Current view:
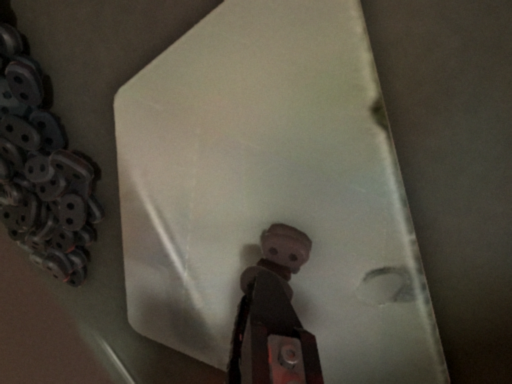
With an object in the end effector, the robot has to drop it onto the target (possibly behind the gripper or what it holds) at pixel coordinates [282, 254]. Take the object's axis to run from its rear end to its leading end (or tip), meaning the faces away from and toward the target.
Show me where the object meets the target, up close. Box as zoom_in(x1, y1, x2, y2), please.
zoom_in(210, 220, 330, 340)
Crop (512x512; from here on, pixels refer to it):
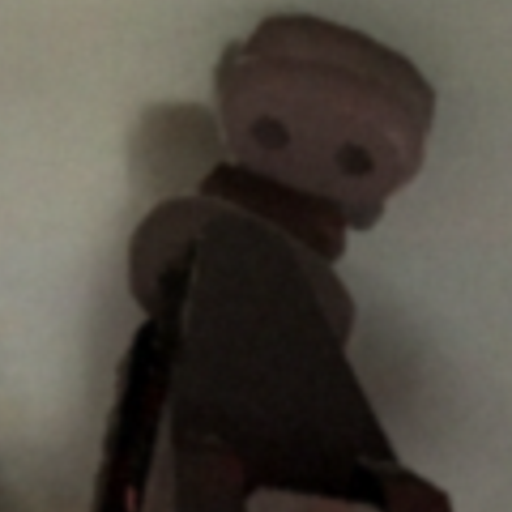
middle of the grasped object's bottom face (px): (254, 268)
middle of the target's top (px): (310, 146)
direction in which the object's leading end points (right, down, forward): [0.44, -0.40, 0.81]
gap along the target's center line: 18.6 mm
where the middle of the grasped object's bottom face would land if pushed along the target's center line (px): (312, 149)
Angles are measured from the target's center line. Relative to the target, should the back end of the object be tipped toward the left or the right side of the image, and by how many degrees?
Toward the right side, 6 degrees
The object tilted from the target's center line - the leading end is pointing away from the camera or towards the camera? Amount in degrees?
1° away
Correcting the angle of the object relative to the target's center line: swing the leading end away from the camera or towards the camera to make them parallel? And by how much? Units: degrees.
1° towards
